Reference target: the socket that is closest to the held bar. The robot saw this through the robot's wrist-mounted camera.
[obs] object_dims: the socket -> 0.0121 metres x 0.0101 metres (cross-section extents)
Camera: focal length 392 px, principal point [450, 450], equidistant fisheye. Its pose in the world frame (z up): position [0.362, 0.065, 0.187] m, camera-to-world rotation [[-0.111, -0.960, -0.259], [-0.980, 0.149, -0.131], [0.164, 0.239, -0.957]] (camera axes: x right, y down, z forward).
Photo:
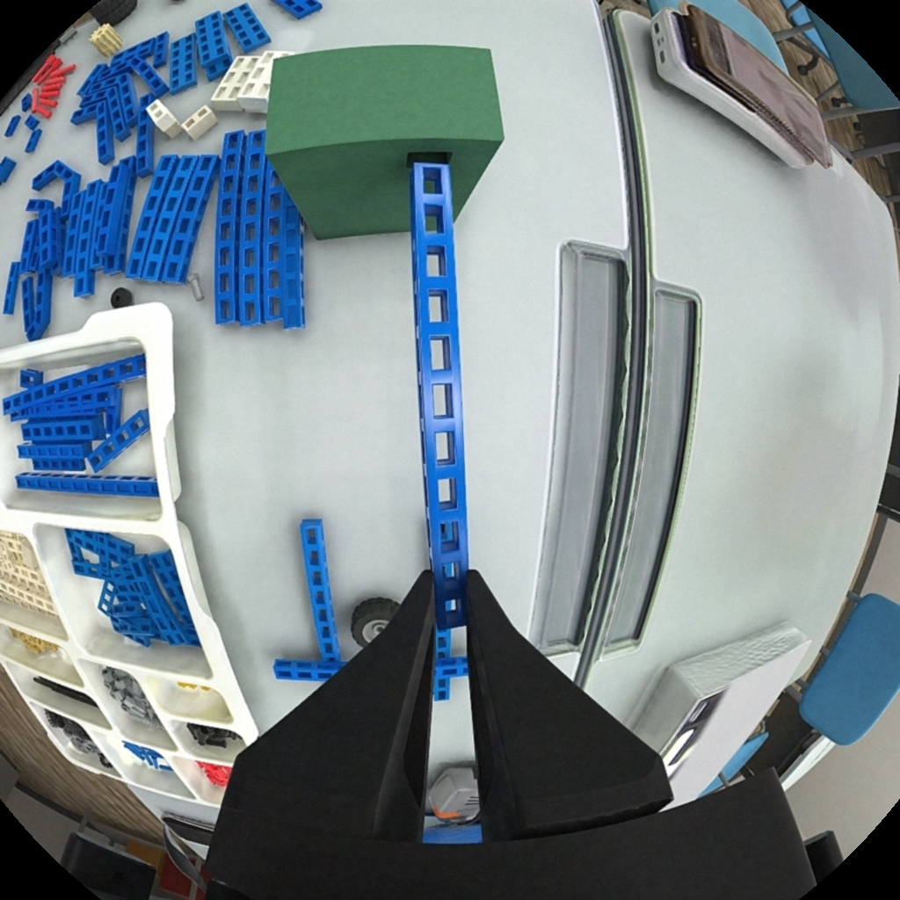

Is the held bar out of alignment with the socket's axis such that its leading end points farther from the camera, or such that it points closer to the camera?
farther

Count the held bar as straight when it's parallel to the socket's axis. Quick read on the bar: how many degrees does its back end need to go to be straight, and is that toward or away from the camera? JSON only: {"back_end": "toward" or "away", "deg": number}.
{"back_end": "away", "deg": 5}

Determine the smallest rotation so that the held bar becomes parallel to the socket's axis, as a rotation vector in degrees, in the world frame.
[0, -5, 2]

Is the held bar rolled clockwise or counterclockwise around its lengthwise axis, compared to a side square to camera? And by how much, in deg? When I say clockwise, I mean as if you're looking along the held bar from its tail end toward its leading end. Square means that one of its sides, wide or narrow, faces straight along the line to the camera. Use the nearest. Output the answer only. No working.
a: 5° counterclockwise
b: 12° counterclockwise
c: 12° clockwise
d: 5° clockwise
c

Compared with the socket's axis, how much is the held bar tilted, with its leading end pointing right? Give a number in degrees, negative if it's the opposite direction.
1

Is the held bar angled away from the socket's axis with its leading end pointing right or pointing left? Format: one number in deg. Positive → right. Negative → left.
1

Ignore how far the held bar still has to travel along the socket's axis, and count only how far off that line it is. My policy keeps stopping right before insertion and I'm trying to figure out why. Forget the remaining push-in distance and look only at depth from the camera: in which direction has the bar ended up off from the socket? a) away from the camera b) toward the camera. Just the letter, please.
b

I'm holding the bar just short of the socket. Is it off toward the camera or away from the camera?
It's off toward the camera.

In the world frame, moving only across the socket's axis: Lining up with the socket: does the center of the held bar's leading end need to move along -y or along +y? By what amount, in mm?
0 mm

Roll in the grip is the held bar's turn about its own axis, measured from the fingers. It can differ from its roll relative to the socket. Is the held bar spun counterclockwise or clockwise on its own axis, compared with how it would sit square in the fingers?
clockwise

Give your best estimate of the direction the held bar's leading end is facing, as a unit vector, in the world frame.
[0.99, -0.08, -0.08]
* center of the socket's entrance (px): [428, 160]
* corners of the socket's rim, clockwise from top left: [407, 152], [453, 152], [447, 167], [405, 168]
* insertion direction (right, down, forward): [-0.07, -0.96, -0.25]
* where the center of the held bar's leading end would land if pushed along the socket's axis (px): [428, 157]
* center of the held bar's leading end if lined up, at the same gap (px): [429, 171]
